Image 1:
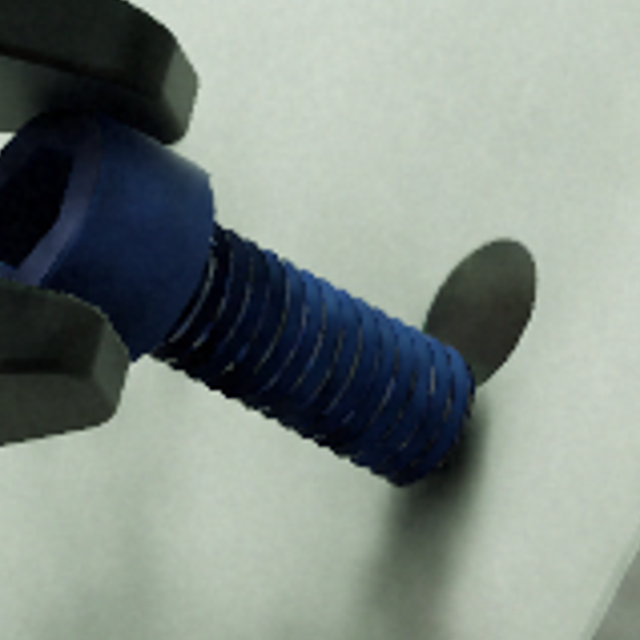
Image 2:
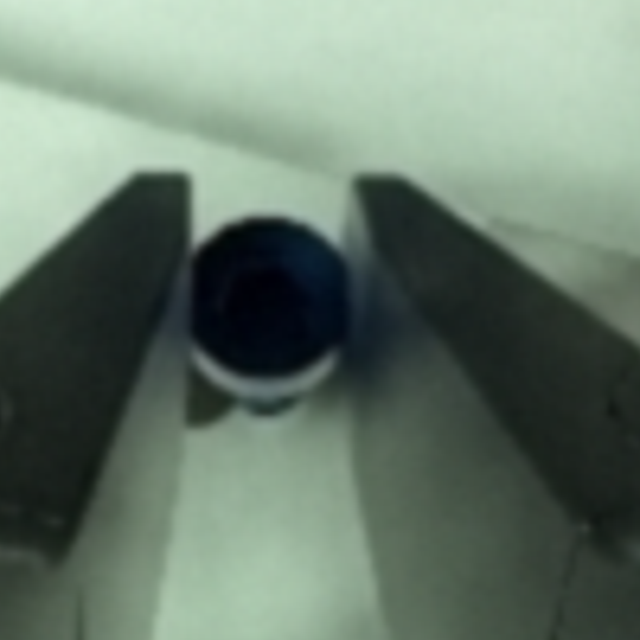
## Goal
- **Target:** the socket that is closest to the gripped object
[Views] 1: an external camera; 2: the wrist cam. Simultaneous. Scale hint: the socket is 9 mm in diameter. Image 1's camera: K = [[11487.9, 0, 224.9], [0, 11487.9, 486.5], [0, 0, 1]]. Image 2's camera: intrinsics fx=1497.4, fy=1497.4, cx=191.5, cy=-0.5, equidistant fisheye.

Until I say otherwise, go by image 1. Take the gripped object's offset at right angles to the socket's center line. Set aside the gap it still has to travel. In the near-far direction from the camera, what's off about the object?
It's too near the camera.
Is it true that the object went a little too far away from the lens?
No
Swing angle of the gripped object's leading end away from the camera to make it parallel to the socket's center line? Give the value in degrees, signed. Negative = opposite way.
2.4
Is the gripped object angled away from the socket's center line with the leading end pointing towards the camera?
Yes
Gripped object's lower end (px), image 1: [431, 420]
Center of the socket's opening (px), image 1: [476, 316]
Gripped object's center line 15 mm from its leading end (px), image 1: [215, 306]
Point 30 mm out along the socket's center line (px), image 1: [56, 83]
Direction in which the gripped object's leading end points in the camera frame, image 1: [0.76, 0.40, 0.51]
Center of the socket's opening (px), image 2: [193, 377]
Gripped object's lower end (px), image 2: [265, 372]
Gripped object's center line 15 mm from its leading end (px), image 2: [266, 335]
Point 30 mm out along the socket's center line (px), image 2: [175, 276]
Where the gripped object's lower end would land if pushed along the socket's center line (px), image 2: [265, 375]
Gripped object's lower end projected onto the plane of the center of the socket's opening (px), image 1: [444, 427]
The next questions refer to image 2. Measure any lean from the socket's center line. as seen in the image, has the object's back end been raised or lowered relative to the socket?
it's been lowered.
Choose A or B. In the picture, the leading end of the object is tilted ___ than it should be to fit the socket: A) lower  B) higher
B
